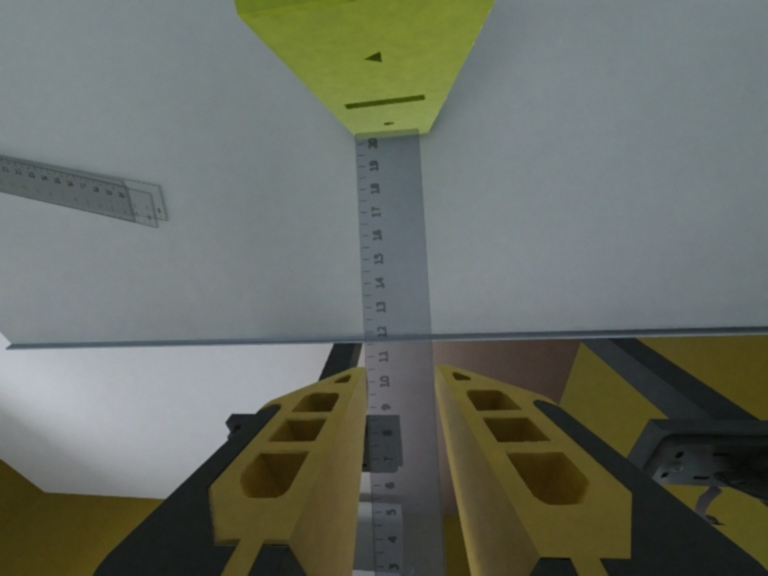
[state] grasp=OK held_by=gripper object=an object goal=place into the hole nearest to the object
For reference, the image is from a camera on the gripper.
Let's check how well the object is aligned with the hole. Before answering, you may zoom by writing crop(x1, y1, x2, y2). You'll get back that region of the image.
crop(220, 40, 530, 350)
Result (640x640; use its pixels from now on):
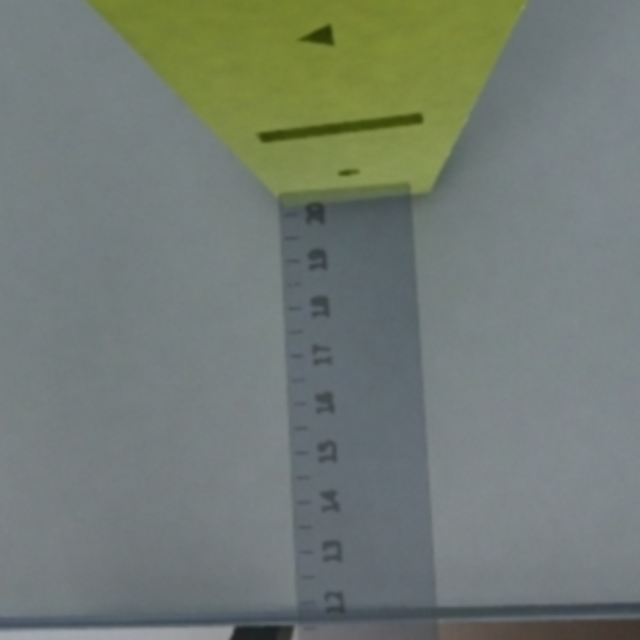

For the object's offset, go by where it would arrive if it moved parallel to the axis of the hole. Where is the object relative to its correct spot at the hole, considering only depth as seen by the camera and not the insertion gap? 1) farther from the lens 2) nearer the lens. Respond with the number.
1

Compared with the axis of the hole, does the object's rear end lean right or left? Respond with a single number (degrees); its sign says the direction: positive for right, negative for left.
0

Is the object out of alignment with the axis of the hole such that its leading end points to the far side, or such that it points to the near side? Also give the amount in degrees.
28 degrees to the far side
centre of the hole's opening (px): (339,128)
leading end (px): (344,190)
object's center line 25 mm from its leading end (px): (350,306)
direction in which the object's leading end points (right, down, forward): [-0.05, -1.00, 0.06]

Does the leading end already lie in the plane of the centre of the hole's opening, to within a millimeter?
no
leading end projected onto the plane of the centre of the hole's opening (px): (340,136)
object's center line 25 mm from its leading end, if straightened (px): (351,319)
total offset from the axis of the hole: 5 mm
